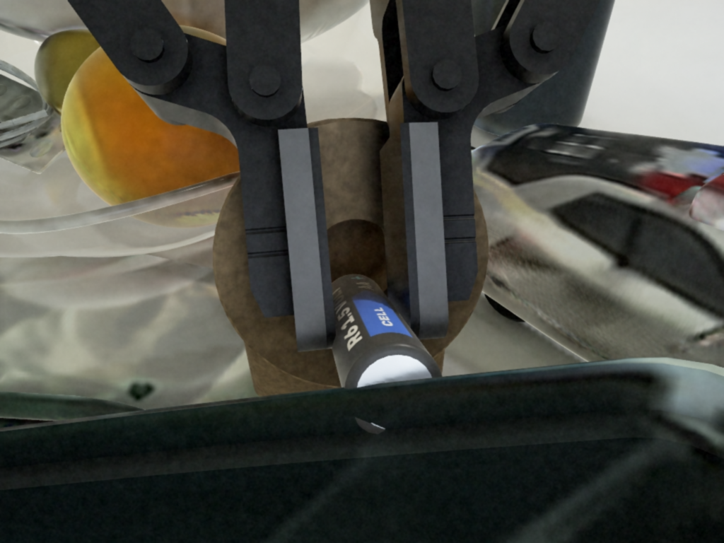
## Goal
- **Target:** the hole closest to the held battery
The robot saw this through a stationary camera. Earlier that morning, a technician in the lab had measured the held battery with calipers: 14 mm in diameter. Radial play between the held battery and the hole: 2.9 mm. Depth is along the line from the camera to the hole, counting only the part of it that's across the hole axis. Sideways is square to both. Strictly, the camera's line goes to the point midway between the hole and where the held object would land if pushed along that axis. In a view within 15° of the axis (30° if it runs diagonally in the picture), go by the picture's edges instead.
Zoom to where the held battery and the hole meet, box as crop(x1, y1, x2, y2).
crop(190, 160, 460, 430)
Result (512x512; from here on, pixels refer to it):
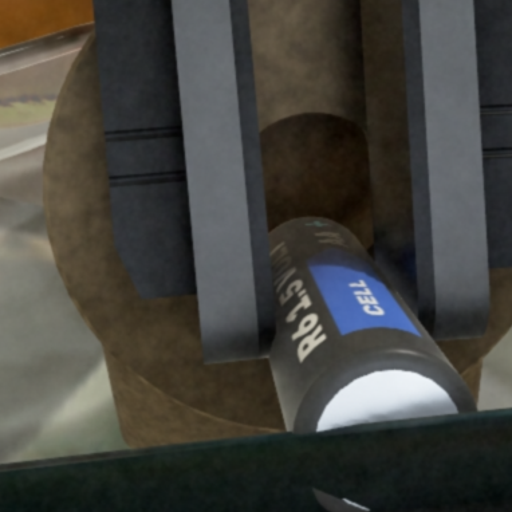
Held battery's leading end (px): [308, 272]
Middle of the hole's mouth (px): [312, 193]
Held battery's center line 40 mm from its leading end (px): [366, 395]
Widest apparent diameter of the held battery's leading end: 119 px
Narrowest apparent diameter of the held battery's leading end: 113 px
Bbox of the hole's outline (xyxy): [230, 112, 393, 272]
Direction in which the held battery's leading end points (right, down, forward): [-0.14, -0.19, 0.97]
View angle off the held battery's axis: 16°
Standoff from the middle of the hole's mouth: 6 mm
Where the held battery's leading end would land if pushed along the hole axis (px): [303, 258]
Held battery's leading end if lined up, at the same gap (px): [318, 205]
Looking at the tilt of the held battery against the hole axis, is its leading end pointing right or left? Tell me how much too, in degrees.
Left, 2°
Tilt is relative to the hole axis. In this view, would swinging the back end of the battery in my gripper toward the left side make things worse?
No
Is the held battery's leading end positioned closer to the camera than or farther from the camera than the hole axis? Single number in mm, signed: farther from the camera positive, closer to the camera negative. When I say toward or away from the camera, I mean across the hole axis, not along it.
7
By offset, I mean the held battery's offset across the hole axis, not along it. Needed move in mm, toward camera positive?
7 mm
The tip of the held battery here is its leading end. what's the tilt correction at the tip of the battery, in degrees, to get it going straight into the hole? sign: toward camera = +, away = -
+3°
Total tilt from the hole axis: 4°
